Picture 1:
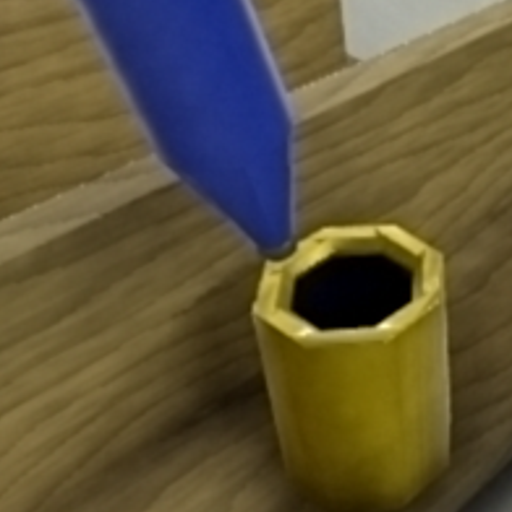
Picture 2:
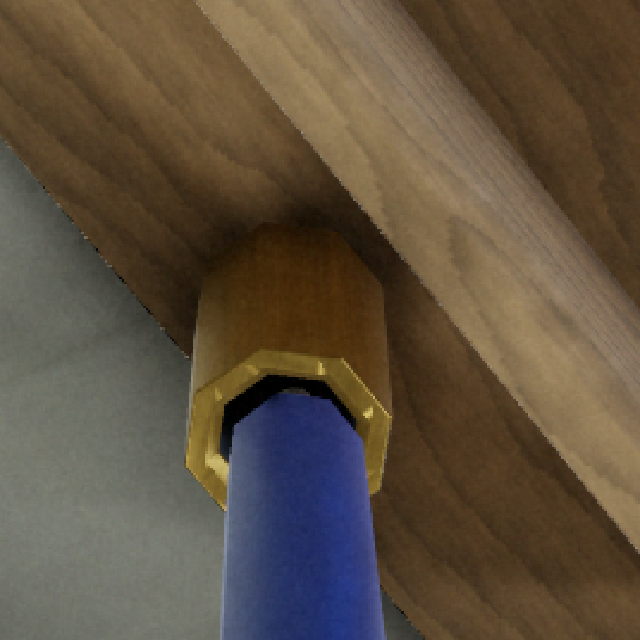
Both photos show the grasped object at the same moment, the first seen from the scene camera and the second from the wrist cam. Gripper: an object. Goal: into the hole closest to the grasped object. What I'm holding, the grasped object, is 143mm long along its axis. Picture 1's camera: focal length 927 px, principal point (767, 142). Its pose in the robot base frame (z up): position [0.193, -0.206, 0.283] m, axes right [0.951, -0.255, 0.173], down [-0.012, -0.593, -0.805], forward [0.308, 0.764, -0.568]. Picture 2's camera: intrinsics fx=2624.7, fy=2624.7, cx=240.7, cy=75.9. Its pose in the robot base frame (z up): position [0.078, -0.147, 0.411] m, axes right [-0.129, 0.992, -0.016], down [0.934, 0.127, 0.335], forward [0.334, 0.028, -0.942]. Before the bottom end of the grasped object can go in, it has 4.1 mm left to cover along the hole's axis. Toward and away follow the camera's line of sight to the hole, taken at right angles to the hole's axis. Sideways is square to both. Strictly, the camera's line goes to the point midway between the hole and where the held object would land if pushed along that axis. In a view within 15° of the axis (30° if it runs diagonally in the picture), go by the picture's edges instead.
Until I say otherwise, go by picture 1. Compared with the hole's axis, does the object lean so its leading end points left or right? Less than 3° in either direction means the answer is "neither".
right

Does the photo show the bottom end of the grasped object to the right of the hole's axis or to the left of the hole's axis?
left

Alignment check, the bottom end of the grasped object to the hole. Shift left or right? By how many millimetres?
6 mm right
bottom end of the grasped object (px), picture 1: (283, 256)
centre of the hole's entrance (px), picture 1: (352, 281)
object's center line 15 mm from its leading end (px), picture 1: (227, 134)
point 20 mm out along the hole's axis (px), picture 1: (334, 119)
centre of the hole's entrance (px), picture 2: (287, 442)
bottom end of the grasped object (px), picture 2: (293, 403)
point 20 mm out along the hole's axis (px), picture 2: (287, 561)
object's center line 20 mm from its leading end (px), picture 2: (295, 479)
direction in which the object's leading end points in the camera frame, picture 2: [0.01, -0.16, 0.99]
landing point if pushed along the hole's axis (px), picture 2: (293, 381)
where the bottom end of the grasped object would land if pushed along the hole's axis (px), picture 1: (288, 287)

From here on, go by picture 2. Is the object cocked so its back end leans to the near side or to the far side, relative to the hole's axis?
near side

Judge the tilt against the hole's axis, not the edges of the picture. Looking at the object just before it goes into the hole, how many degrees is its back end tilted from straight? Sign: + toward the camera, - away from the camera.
+10°

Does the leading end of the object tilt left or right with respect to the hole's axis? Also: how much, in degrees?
0°
